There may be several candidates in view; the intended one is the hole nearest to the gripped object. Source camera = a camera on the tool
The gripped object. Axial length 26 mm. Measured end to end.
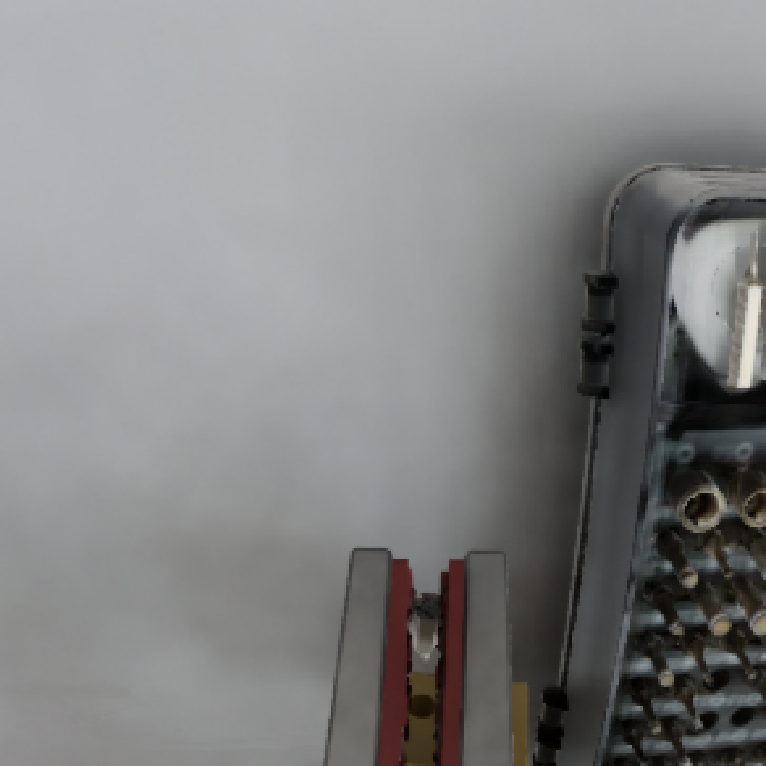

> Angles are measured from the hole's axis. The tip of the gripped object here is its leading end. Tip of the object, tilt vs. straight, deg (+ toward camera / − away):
-20°

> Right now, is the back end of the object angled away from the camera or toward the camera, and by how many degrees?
Toward the camera, 20 degrees

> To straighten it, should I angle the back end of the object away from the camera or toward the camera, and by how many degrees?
Away from the camera, 20 degrees

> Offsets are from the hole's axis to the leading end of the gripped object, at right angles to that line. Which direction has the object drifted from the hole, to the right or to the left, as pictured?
It has drifted to the left.
